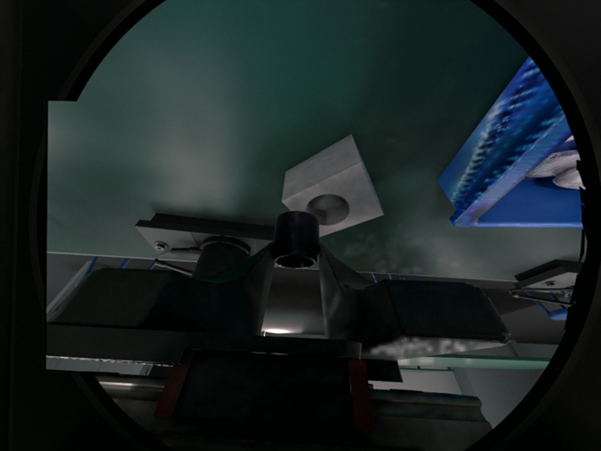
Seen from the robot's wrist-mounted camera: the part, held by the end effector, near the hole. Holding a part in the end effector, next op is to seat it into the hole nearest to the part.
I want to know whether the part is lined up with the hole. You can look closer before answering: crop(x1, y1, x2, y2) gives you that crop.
crop(210, 110, 390, 290)
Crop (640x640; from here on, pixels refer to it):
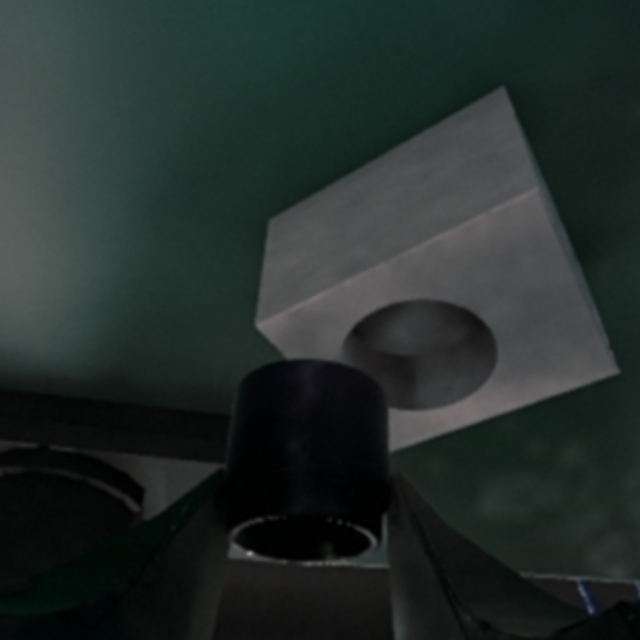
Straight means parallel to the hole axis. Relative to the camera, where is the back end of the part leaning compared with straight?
Away from the camera
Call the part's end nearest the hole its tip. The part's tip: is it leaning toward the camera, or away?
toward
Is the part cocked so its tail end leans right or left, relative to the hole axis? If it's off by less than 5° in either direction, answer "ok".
ok
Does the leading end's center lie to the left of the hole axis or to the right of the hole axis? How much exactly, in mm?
left, 27 mm
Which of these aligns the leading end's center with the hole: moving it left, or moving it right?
right
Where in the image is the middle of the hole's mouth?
(418, 360)
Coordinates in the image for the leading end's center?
(311, 400)
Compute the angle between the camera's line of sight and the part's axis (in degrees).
59°
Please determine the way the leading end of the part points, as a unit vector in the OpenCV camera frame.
[0.03, -0.87, 0.50]
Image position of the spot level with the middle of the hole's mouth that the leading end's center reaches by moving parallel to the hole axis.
(313, 363)
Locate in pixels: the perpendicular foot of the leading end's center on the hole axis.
(421, 397)
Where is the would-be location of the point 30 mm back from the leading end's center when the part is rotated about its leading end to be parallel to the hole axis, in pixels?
(307, 505)
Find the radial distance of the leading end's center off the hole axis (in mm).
27 mm
